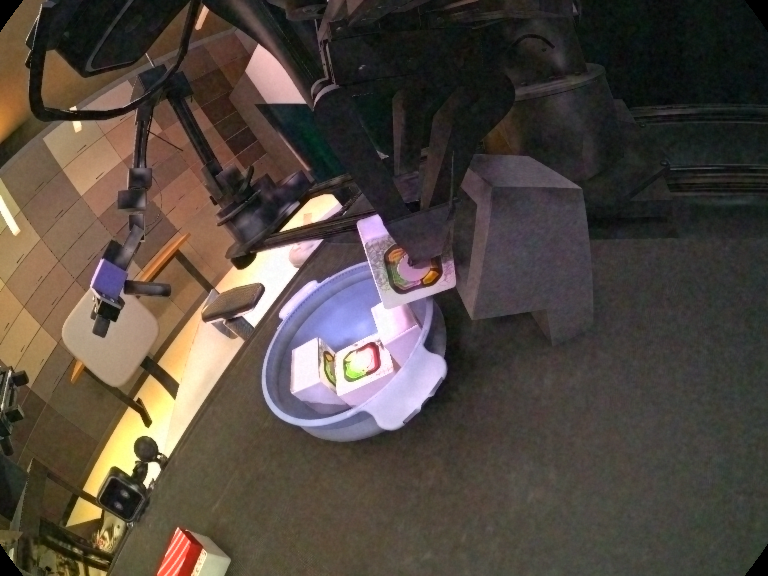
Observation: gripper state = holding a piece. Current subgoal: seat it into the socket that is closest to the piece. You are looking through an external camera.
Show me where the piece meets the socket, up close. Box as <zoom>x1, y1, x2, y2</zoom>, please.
<zoom>350, 150, 530, 330</zoom>
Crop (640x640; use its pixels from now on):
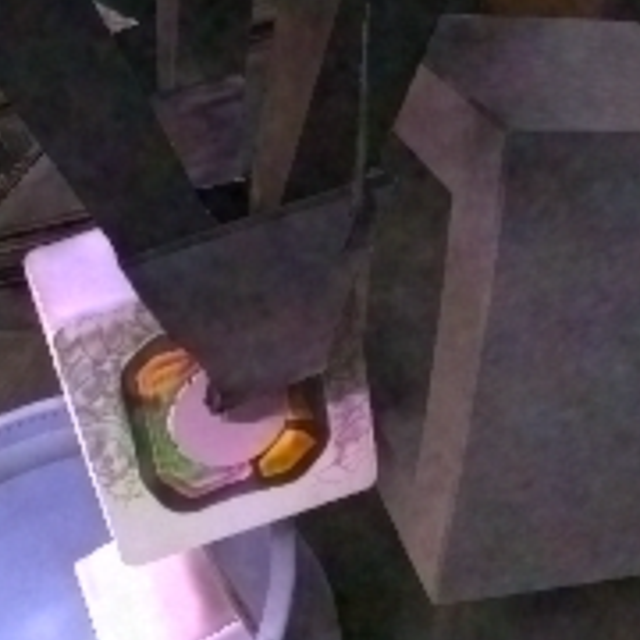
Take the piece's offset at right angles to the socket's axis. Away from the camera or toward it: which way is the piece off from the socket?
away
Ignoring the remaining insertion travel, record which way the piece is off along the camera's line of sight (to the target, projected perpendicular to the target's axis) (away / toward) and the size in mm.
Away, 10.5 mm
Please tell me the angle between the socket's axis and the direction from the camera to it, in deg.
71°
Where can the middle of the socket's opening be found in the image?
x=400, y=304
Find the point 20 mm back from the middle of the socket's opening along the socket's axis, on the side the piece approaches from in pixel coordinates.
x=247, y=315
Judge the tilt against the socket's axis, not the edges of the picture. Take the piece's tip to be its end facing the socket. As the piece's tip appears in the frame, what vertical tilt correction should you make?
Tip tilted down
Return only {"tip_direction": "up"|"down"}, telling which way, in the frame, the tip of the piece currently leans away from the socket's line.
{"tip_direction": "up"}
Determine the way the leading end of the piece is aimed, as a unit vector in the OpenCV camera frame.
[0.95, -0.32, 0.03]
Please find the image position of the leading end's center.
x=334, y=329
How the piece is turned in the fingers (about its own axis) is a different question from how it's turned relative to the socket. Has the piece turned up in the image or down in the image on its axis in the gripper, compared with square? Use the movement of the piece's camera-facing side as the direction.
Up
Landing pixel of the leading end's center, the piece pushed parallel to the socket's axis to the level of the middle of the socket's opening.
x=376, y=326
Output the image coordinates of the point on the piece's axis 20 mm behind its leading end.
x=194, y=374
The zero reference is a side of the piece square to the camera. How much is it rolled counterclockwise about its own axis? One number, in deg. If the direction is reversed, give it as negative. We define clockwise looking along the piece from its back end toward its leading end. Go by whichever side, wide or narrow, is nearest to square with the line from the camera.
-34
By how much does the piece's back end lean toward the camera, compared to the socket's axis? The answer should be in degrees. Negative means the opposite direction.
-1
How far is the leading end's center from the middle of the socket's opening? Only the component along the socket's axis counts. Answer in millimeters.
6.1 mm
